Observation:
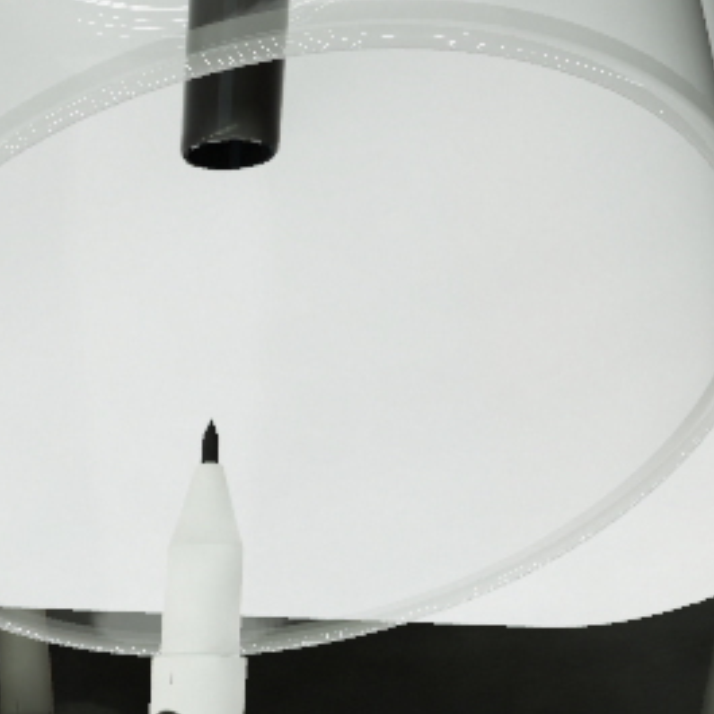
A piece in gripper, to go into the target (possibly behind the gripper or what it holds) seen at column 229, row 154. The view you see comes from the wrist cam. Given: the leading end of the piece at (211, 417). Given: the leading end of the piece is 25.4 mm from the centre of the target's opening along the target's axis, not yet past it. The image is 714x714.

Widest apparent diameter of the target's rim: 85 px
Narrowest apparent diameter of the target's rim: 28 px
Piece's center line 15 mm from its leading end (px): (204, 559)
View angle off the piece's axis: 77.2°
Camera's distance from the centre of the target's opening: 17.1 cm
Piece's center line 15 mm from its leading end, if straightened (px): (203, 560)
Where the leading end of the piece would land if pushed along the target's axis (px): (226, 155)
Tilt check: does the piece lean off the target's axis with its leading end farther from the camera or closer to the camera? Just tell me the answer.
Farther
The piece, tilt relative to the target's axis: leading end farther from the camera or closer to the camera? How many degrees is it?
4.7° farther
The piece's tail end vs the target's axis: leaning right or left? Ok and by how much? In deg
0.3° right
